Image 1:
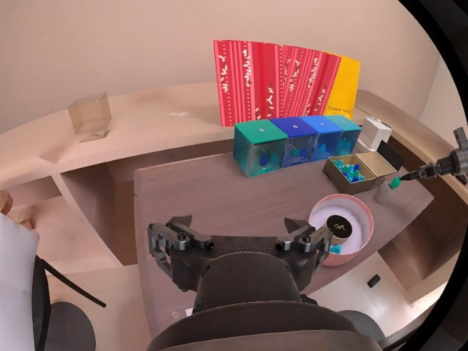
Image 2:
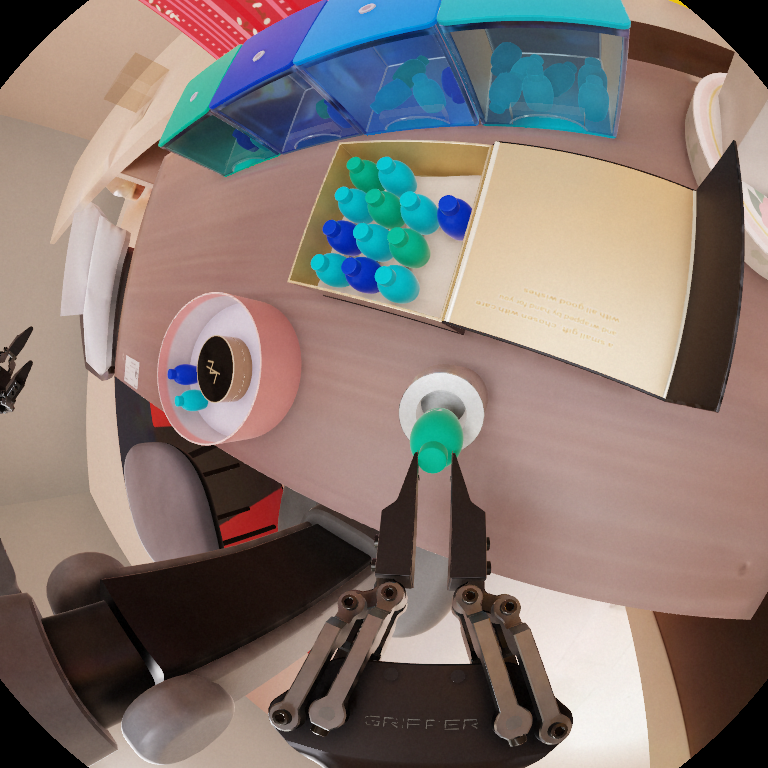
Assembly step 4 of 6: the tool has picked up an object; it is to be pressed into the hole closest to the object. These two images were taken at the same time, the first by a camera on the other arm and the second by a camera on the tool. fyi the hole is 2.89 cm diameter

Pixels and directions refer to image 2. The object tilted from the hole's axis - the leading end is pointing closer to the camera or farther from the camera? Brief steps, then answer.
Leading end at (439, 427)
30 mm back along its center line: (434, 450)
If it were straight, that would be at (434, 448)
The difference has a component of 2.3 px farther from the camera
At about 1.96 px/mm, that's 2.3 / 1.96 = 1.2 mm
Its back end leans asin(1.2 / 30) = 2° that way, so its leading end points closer to the camera
Answer: closer

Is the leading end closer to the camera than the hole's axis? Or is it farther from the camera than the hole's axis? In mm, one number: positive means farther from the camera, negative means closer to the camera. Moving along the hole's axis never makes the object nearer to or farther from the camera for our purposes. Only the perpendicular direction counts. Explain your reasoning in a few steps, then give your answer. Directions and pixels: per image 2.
Image 2: leading end at (439, 427), hole at (441, 415)
Image 1: leading end at (392, 186), hole at (390, 186)
Let g be the gap along the axis, d the offset away from image 2's camera, and s the offset to the right in image 2
s ≈ 0.3 mm
In image 2 it looks 6.6 mm out along the axis: 0.3 g + 0.95 d = 6.6
In image 1 it looks 6.1 mm out along the axis: 0.97 g - 0.05 d + 0.25 s = 6.1
Solving: g = 6.5 mm, d = 4.9 mm
Answer: 4.9

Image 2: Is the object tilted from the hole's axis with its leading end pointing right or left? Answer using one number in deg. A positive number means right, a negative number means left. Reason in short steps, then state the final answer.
Leading end at (439, 427)
30 mm back along its center line: (434, 450)
If it were straight, that would be at (434, 448)
The difference has a component of 0.0 px right
At about 2.14 px/mm, that's 0.0 / 2.14 = 0.0 mm
Its back end leans asin(0.0 / 30) = 0° that way
Answer: 0
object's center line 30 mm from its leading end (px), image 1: (398, 179)
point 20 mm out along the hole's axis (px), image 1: (394, 182)
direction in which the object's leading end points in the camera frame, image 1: [-0.36, 0.65, 0.67]
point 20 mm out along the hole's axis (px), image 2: (438, 426)
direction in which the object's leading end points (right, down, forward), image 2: [0.23, -0.25, 0.94]
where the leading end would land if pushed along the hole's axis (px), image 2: (440, 423)
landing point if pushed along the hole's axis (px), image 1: (391, 187)

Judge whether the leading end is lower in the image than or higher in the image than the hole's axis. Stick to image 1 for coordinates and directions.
lower
